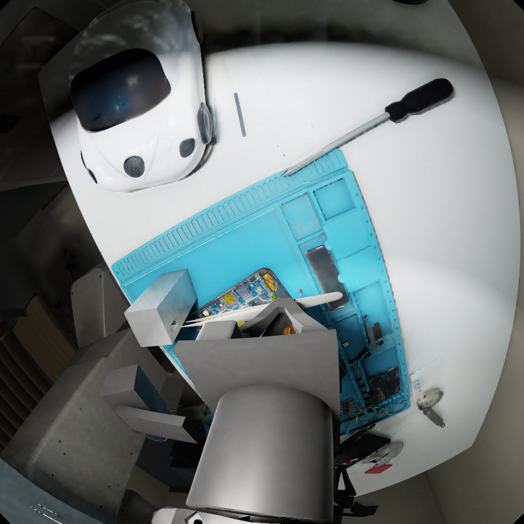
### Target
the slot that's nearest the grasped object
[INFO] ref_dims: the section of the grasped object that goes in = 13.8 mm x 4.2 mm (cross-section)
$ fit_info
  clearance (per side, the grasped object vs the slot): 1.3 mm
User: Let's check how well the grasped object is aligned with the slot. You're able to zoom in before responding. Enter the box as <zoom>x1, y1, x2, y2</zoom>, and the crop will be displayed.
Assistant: <zoom>140, 270, 240, 370</zoom>
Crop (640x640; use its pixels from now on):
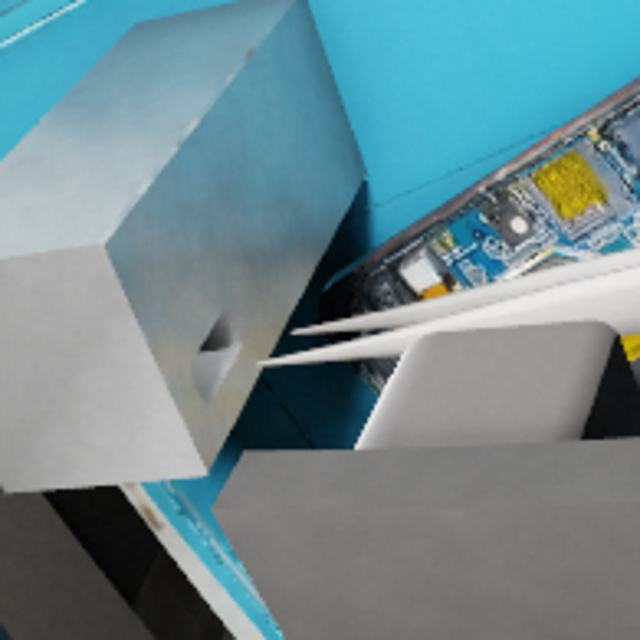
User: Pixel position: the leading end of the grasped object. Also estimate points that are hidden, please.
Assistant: (274, 348)
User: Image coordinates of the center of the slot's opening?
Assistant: (216, 355)
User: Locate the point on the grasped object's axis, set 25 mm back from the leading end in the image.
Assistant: (447, 321)
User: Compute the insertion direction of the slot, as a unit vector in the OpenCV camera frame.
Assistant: [-0.98, 0.20, 0.10]
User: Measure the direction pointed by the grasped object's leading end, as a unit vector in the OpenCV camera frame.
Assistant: [-0.98, 0.21, 0.07]
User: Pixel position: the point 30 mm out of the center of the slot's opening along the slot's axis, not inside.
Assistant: (412, 328)
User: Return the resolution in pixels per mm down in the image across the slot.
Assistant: 7.2
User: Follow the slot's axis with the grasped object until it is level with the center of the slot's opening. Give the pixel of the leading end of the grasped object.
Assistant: (201, 358)
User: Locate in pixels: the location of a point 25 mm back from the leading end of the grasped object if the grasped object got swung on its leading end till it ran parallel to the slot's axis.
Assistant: (446, 323)
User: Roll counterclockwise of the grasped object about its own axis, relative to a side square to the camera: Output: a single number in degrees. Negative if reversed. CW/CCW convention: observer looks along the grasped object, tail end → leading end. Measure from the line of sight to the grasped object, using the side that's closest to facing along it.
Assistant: +15
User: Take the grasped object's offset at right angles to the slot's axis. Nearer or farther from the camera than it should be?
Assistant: nearer
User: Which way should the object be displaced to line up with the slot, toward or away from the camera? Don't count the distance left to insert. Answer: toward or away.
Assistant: away
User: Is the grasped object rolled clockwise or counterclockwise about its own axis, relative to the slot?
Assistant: clockwise
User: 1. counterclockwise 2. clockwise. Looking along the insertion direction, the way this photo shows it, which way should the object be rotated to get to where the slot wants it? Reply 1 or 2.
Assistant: 1
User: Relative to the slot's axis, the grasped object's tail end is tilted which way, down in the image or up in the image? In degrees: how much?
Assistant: 1° up
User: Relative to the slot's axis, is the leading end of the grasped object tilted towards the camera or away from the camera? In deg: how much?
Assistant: 1° towards
